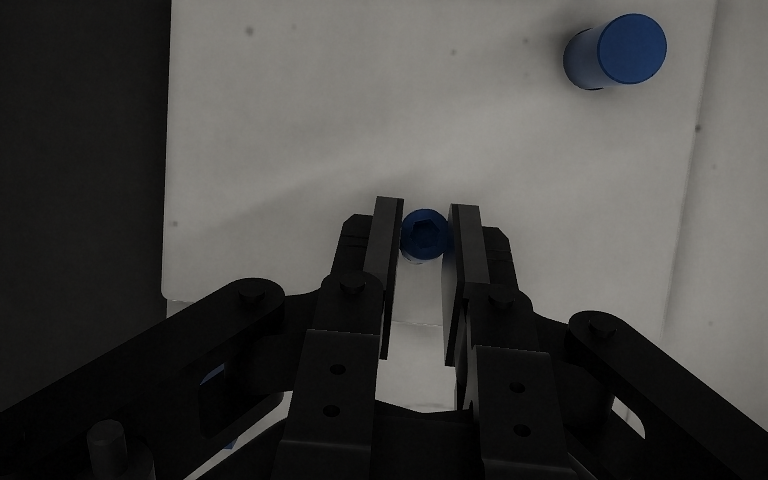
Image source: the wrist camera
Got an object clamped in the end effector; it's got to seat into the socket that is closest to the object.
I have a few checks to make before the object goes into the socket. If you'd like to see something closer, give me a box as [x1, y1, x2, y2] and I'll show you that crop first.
[370, 180, 510, 320]
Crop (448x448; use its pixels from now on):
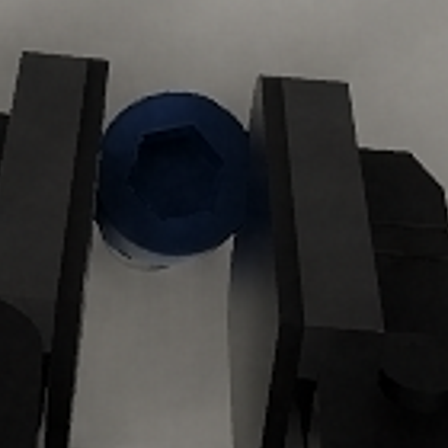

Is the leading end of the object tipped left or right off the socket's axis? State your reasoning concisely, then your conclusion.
Leading end at (142, 214)
20 mm back along its center line: (165, 190)
If it were straight, that would be at (145, 261)
The difference has a component of 19.5 px right
At about 12.57 px/mm, that's 19.5 / 12.57 = 1.6 mm
Its tail end leans asin(1.6 / 20) = 5° that way, so its leading end points left
Answer: Left

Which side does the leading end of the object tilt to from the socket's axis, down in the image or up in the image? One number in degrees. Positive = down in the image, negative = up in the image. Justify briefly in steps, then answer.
Leading end at (142, 214)
20 mm back along its center line: (165, 190)
If it were straight, that would be at (145, 261)
The difference has a component of 69.5 px up in the image
At about 12.32 px/mm, that's 69.5 / 12.32 = 5.6 mm
Its tail end leans asin(5.6 / 20) = 16° that way, so its leading end points down in the image
Answer: 16

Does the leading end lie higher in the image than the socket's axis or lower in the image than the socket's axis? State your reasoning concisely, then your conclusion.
Leading end at (142, 214), socket at (148, 222)
Gap along the axis ≈ 9.5 mm
Pushed straight in, it lands at (141, 195)
Its miss has a component of 27.8 px up in the image
Scale that way ≈ 10.66 px/mm
Offset = 27.8 / 10.66 = 2.6 mm
Answer: Higher
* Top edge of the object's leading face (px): (141, 167)
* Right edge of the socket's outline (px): (197, 223)
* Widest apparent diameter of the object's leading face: 94 px
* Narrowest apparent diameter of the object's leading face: 90 px
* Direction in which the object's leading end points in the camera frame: [-0.05, 0.11, 0.99]
